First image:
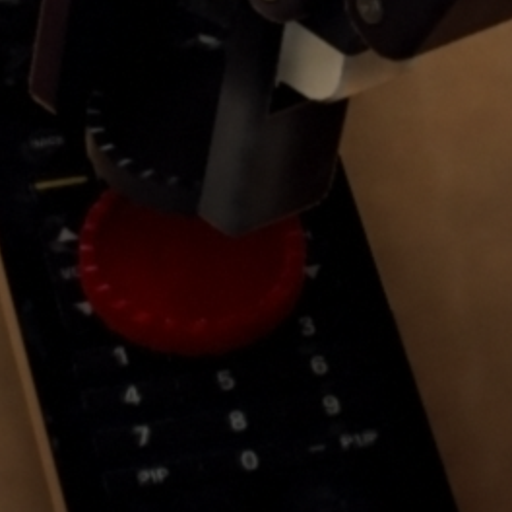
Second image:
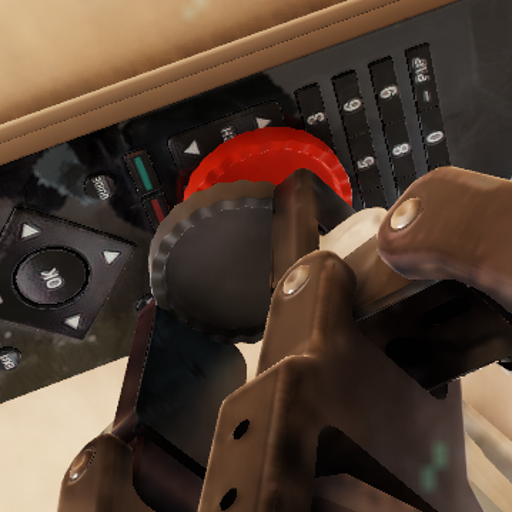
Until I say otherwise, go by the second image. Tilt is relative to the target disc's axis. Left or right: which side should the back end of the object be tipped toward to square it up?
Right
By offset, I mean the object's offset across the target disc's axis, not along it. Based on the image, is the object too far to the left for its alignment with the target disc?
Yes
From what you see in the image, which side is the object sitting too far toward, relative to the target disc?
The left
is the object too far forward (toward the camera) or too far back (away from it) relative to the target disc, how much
too far forward, 3.4 mm
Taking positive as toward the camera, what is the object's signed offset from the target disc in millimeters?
+3.4 mm
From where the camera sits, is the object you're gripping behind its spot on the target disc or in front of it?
In front
